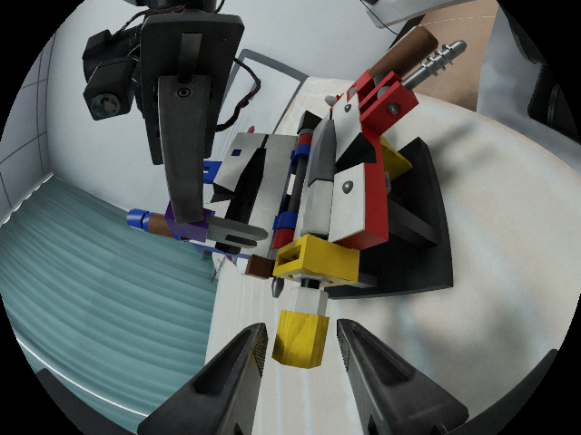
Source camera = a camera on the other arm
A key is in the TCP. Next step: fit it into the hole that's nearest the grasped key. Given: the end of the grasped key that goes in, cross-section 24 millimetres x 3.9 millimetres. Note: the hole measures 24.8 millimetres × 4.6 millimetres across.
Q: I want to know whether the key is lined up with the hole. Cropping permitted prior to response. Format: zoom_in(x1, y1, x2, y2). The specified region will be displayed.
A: zoom_in(130, 80, 340, 290)
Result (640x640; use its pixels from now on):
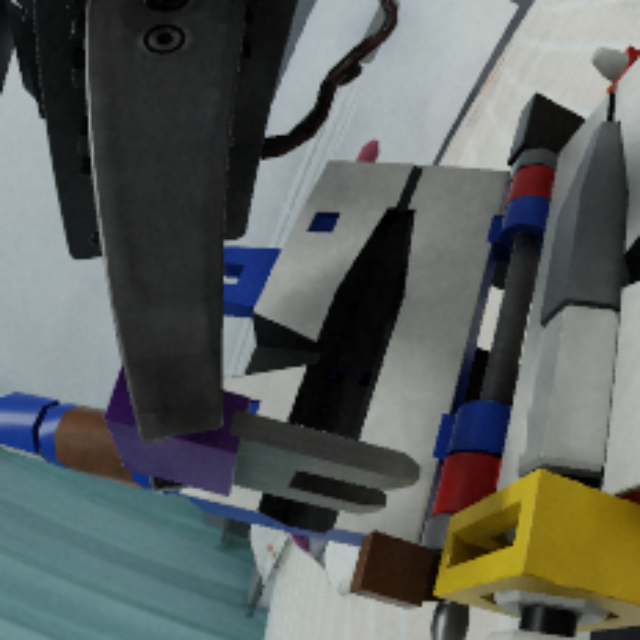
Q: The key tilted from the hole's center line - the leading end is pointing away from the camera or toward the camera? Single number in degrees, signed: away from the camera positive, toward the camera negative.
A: 1
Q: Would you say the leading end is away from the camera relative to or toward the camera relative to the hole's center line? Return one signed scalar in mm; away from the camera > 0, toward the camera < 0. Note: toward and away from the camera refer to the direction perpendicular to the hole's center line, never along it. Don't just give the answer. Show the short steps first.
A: Leading end at x=398, y=491, hole at x=480, y=537
Gap along the axis ≈ 13.8 mm
Pushed straight in, it lands at x=480, y=518
Its miss has a component of 5.7 px away from the camera
Scale that way ≈ 2.3 px/mm
Offset = 5.7 / 2.3 = 2.5 mm
Answer: 2.5
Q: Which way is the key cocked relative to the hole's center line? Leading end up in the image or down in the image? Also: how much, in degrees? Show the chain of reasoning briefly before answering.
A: Leading end at x=398, y=491
30 mm back along its center line: x=203, y=443
If it were straight, that would be at x=209, y=423
The difference has a component of 20.9 px down in the image
At about 6.96 px/mm, that's 20.9 / 6.96 = 3.0 mm
Its rear end leans asin(3.0 / 30) = 6° that way, so its leading end points up in the image
Answer: up, 6°
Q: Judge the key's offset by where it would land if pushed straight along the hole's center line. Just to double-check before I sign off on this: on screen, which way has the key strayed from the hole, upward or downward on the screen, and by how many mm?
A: Upward, 2.9 mm
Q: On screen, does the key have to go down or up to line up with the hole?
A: Down
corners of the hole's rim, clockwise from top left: x=453, y=532, x=521, y=500, x=513, y=544, x=445, y=568
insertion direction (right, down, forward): [0.88, 0.34, 0.31]
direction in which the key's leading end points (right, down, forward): [0.90, 0.25, 0.35]
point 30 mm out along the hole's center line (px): x=291, y=474
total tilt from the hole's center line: 6°
